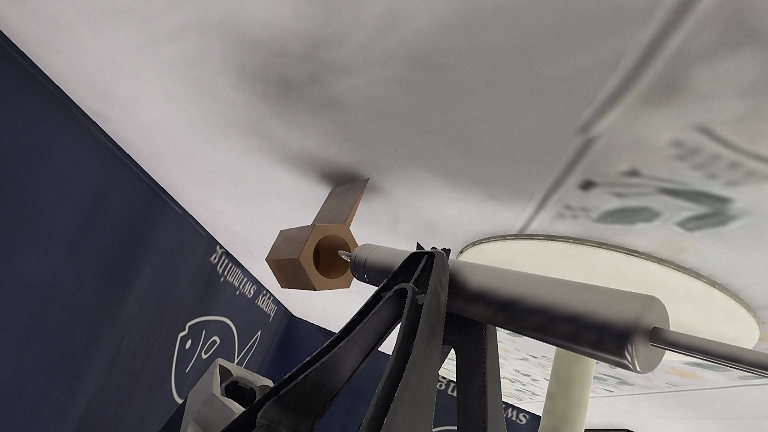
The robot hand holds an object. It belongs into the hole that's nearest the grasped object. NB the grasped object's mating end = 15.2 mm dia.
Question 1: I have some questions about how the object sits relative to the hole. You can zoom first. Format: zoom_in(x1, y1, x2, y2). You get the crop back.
zoom_in(280, 190, 400, 310)
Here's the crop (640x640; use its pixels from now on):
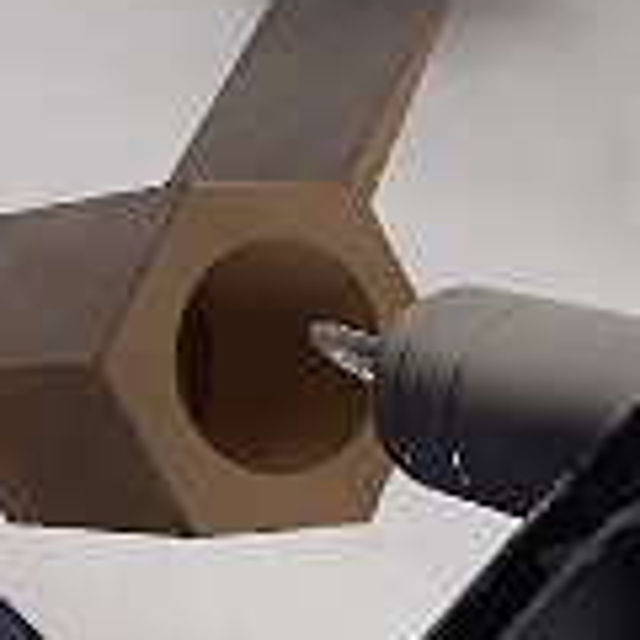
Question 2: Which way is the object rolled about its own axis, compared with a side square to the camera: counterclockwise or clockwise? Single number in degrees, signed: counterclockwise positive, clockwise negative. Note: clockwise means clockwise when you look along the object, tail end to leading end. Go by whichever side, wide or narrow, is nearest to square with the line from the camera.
-15
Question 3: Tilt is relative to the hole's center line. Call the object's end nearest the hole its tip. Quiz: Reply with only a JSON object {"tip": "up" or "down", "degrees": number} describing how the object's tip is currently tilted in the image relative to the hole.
{"tip": "up", "degrees": 8}
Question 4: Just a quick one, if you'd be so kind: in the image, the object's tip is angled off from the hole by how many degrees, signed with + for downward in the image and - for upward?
-8°
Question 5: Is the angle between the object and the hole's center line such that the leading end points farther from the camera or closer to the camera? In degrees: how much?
3° farther
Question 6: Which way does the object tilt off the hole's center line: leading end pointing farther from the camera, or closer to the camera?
farther
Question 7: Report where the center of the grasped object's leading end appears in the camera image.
(345, 358)
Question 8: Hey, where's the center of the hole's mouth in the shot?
(282, 355)
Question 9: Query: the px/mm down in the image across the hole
12.1
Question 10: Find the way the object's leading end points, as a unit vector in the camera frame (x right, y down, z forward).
[-0.55, -0.04, 0.83]
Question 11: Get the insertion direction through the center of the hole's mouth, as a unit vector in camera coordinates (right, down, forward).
[-0.60, 0.10, 0.80]
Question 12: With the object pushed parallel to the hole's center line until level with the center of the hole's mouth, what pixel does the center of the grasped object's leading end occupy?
(281, 361)
